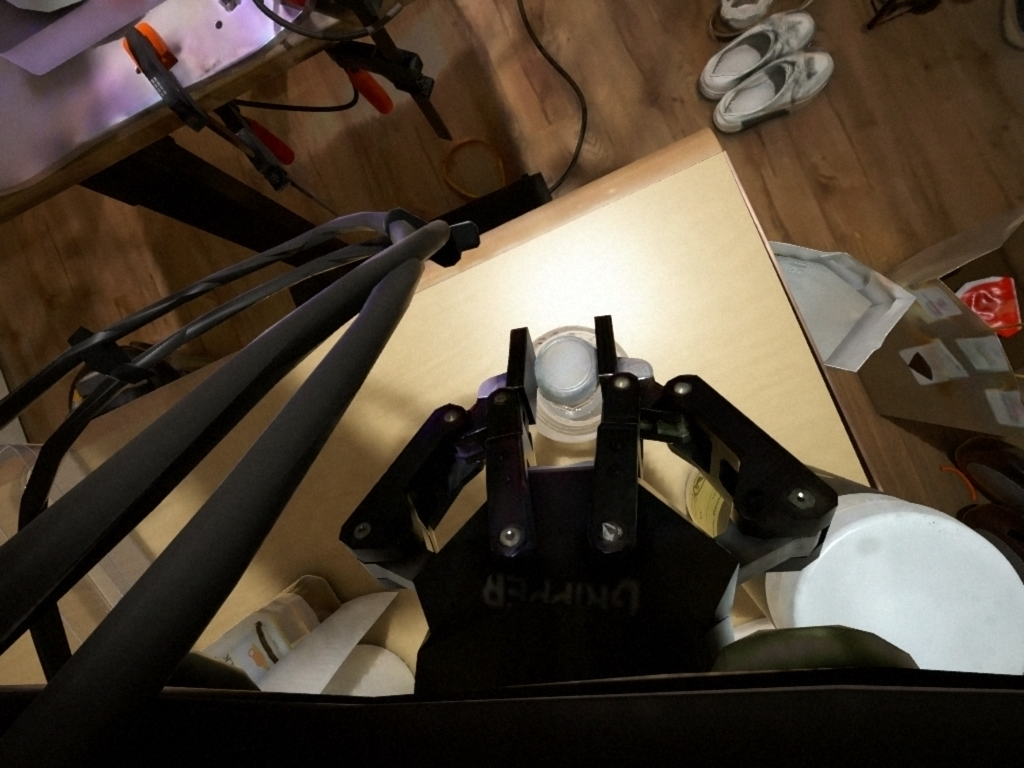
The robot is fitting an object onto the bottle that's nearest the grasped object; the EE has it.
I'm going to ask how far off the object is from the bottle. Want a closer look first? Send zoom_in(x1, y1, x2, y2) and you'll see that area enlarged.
zoom_in(510, 300, 640, 430)
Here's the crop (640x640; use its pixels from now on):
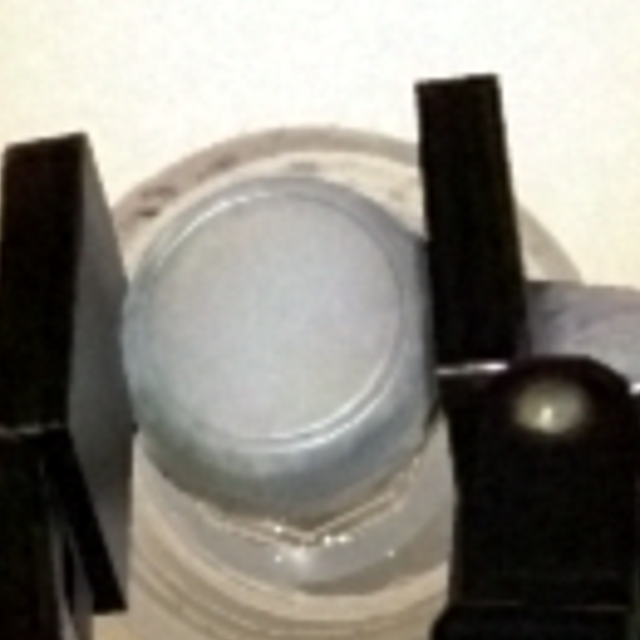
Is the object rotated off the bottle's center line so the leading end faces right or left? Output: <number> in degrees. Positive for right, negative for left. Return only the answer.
5
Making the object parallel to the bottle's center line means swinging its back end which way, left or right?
right
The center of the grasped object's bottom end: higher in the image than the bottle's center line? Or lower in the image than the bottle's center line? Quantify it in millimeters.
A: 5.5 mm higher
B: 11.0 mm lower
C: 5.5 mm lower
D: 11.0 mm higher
A
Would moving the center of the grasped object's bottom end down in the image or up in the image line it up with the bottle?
down
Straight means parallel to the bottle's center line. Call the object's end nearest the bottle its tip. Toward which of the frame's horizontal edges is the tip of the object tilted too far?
Toward the bottom edge
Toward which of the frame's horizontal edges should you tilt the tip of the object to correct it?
Toward the top edge
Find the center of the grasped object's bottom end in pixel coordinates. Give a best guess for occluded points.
[288, 356]
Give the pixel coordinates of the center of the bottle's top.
[295, 417]
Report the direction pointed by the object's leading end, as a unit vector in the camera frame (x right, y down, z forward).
[0.23, 0.25, 0.94]
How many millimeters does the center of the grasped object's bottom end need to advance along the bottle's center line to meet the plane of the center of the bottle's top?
Can't tell exactly when looking along the axis: roughly 0 to 17 mm. A look from the side would settle it.
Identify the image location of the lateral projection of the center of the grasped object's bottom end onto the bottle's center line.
[292, 418]
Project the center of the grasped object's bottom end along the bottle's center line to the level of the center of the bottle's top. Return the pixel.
[290, 356]
